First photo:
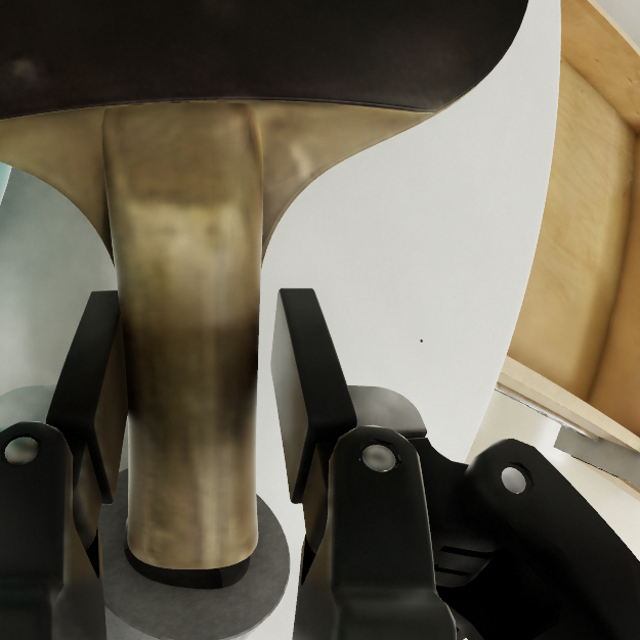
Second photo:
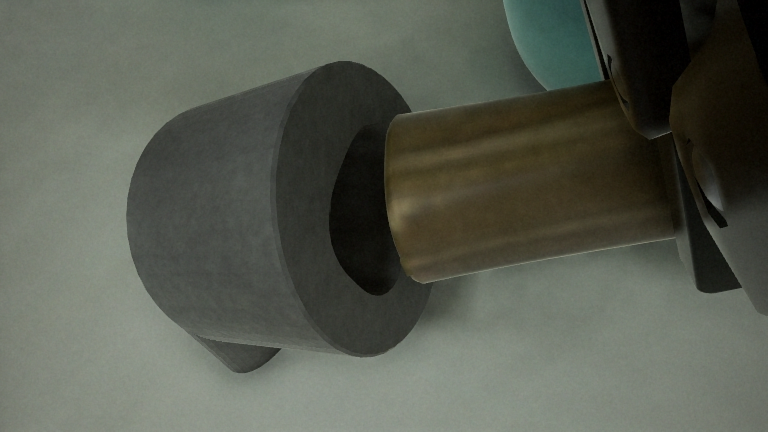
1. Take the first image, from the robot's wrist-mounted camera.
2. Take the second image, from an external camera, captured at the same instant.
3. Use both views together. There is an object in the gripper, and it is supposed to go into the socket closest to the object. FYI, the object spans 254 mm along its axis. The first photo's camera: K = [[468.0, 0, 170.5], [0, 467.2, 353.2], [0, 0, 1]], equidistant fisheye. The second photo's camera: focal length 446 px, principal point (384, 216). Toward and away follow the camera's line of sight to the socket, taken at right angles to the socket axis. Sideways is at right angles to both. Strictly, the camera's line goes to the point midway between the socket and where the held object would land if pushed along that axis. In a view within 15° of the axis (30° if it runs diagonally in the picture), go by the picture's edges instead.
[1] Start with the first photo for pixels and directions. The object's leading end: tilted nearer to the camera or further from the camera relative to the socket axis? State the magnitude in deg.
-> Nearer, 5°
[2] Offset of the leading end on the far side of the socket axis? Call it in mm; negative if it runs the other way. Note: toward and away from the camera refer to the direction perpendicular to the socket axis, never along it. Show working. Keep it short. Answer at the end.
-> The first photo: leading end at (192, 534), socket at (188, 541)
The second photo: leading end at (401, 198), socket at (379, 207)
Let g be the gap along the axis, d the offset away from the first photo's camera, and s the offset to the right in the first photo
s ≈ 0.3 mm
In the first photo it looks 2.0 mm out along the axis: 0.56 g + 0.83 d = 2.0
In the second photo it looks 4.5 mm out along the axis: 0.84 g + 0.27 d - 0.46 s = 4.5
Solving: g = 6.1 mm, d = -1.7 mm
Final answer: -1.7
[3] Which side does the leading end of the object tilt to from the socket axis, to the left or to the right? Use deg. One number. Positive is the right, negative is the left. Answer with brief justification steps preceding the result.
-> Leading end at (192, 534)
50 mm back along its center line: (189, 362)
If it were straight, that would be at (256, 393)
The difference has a component of 76.0 px to the left
At about 5.08 px/mm, that's 76.0 / 5.08 = 15.0 mm
Its back end leans asin(15.0 / 50) = 17° that way, so its leading end points to the right
Final answer: 17
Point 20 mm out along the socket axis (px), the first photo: (208, 499)
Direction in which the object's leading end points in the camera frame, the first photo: [0.04, 0.91, 0.41]
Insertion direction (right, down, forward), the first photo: [-0.21, 0.79, 0.57]
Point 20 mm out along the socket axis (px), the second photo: (469, 198)
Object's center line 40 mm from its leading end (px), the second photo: (617, 158)
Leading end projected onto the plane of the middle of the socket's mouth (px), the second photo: (376, 201)
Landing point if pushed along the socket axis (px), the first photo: (187, 546)
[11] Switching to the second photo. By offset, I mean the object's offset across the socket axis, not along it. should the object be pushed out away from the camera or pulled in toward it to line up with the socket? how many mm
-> pushed out away from the camera, 1.2 mm
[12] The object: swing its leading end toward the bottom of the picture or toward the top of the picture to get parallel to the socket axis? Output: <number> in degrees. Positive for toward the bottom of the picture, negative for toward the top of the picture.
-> -4
